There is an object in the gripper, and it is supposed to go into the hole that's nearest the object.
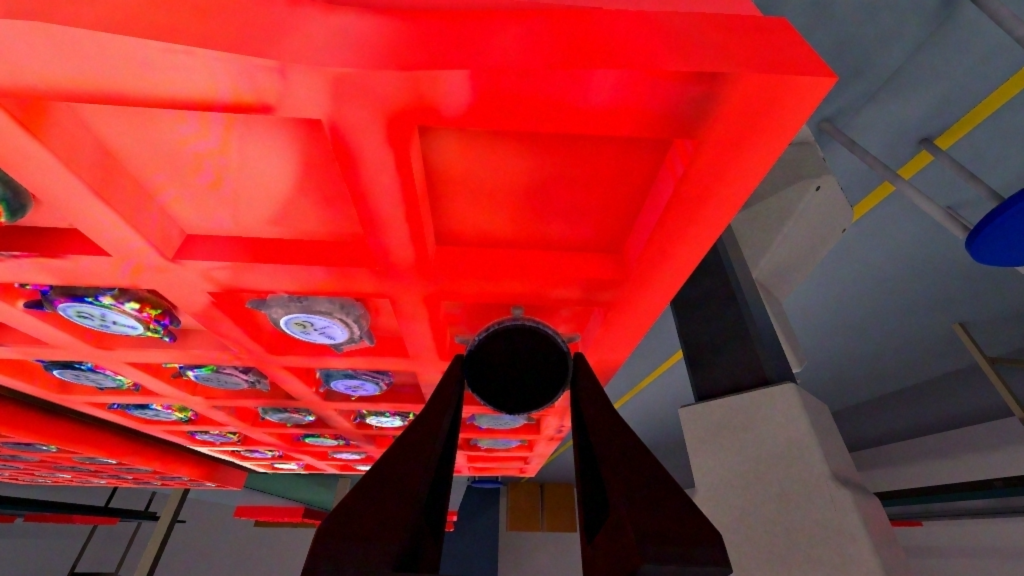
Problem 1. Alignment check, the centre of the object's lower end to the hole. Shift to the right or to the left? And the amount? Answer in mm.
0 mm
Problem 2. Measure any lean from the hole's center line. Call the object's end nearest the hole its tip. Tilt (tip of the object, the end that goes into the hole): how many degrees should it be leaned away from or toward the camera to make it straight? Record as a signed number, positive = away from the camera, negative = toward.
-39°
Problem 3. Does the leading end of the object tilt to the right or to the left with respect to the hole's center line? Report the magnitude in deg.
1° left
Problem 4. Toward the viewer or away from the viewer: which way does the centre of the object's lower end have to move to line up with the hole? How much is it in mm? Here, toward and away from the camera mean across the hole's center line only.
6 mm away
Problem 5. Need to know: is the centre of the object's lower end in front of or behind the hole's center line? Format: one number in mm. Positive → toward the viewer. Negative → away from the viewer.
+6
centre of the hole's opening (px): (518, 336)
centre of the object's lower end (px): (517, 357)
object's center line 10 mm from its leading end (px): (518, 369)
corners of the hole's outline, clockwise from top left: (435, 300), (611, 307), (581, 363), (447, 358)
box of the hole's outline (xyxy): [435, 300, 611, 363]
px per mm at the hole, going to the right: 2.2
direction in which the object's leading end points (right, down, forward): [-0.01, -0.30, 0.96]
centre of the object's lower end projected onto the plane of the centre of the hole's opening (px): (517, 329)
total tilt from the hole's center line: 39°
